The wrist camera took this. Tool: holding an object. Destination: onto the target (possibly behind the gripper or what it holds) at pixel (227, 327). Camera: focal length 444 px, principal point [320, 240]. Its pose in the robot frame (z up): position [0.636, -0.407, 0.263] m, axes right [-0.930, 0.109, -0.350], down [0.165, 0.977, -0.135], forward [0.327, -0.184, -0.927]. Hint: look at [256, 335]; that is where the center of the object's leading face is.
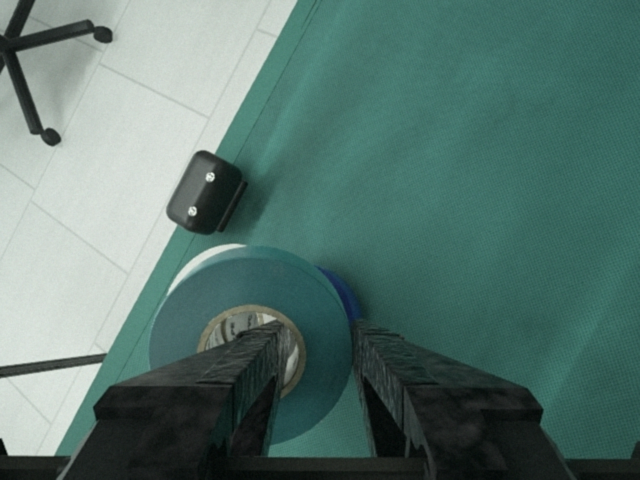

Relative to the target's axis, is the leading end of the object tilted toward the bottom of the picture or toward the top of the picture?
Up
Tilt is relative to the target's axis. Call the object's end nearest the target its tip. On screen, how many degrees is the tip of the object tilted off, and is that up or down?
21°, up
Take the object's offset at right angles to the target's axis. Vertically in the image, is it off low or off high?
Low
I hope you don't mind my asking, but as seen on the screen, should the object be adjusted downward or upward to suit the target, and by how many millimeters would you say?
Upward, 4.4 mm
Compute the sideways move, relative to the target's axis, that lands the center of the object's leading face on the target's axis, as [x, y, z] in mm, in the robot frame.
[27.7, -4.6, 0.0]
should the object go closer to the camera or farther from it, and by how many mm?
farther from the camera, 27.8 mm
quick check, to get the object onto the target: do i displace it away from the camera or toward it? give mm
away from the camera, 27.8 mm
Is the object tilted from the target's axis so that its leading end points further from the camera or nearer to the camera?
Further
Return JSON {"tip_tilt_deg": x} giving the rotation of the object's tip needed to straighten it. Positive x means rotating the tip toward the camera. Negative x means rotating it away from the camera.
{"tip_tilt_deg": 22}
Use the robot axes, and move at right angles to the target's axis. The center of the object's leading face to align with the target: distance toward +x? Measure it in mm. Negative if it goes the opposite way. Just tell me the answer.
27.7
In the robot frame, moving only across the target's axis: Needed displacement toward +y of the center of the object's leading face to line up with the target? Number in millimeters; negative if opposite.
-4.6
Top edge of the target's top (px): [222, 244]
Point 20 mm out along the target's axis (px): [201, 329]
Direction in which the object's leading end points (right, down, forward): [-0.06, -0.18, 0.98]
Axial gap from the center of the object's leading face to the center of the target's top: 23.9 mm
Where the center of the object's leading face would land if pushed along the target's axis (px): [283, 331]
